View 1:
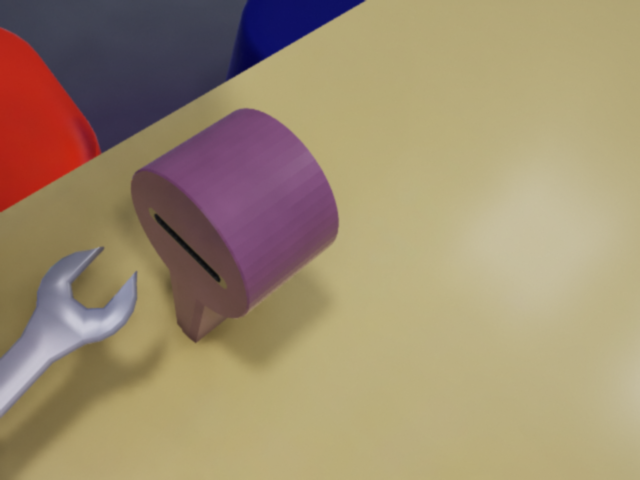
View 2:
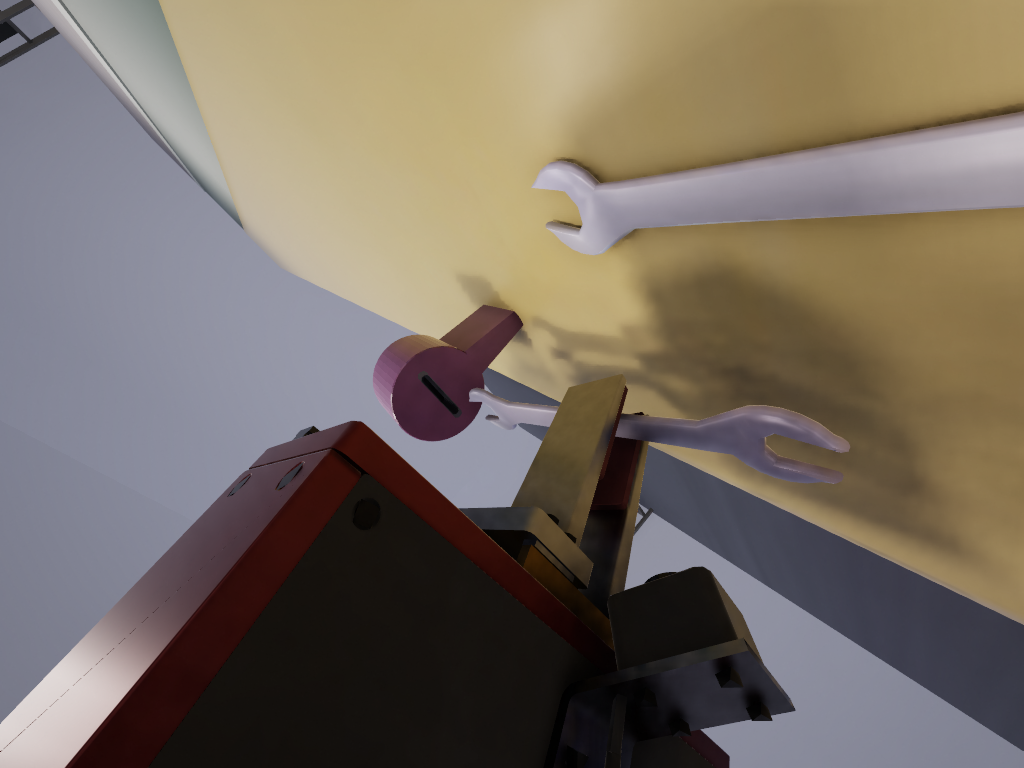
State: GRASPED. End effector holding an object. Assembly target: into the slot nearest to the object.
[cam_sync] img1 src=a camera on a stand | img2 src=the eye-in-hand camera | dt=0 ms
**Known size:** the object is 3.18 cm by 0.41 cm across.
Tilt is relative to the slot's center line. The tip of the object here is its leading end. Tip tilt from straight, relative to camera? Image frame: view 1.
7° toward the camera.
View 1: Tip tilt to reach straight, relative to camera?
7° away from the camera.
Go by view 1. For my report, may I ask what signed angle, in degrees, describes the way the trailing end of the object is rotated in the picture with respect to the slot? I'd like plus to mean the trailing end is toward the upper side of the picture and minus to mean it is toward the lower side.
-12°
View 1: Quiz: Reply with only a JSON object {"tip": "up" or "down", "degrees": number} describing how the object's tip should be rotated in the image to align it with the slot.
{"tip": "down", "degrees": 12}
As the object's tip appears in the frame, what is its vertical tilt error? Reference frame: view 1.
Tip tilted up
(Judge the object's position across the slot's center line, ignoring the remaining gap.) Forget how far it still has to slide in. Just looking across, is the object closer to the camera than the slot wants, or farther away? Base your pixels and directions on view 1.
farther away
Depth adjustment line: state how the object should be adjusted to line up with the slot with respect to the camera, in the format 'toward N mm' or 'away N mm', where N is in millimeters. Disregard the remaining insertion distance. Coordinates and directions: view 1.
toward 15.0 mm
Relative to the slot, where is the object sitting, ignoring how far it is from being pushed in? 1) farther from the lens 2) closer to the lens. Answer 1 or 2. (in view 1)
1
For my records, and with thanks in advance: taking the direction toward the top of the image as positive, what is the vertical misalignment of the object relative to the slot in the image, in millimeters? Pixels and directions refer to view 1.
+9.1 mm
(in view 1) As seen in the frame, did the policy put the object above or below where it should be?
Above
